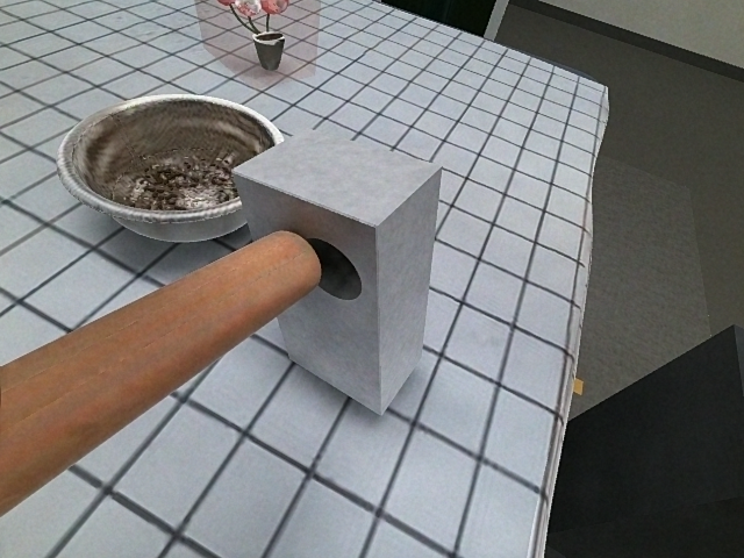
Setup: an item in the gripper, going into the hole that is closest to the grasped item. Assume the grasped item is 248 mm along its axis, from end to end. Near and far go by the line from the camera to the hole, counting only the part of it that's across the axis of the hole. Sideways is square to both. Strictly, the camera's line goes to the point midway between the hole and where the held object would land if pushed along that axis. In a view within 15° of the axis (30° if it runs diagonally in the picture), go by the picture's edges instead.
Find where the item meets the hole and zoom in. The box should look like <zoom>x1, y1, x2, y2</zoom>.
<zoom>0, 80, 440, 520</zoom>
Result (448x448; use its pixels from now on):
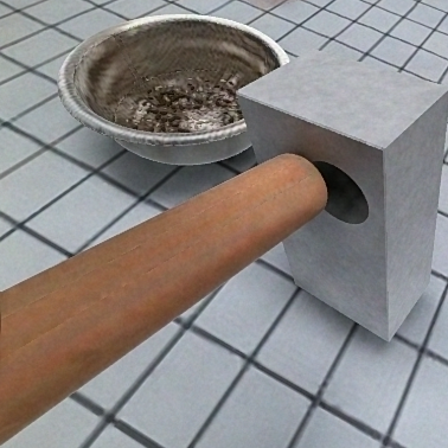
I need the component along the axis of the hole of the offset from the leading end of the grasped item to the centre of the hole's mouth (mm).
3.1 mm
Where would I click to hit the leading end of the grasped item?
[302, 182]
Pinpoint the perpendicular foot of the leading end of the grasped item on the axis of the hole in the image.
[330, 198]
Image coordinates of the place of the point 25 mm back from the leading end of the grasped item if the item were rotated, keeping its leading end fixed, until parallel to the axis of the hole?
[253, 223]
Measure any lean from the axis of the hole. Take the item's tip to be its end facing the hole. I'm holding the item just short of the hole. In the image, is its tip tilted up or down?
Down
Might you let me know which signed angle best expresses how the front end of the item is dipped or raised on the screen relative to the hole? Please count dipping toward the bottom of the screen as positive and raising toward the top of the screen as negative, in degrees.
+6°
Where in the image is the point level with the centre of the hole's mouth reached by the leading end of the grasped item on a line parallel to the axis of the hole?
[308, 178]
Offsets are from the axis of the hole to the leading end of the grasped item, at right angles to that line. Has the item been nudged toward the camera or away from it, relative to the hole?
Away from it
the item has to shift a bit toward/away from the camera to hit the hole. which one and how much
toward, 7.1 mm
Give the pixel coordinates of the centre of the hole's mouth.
[335, 193]
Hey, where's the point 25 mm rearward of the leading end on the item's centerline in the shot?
[252, 212]
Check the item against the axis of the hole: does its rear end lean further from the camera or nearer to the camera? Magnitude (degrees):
nearer, 11 degrees
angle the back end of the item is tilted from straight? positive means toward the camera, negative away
+11°
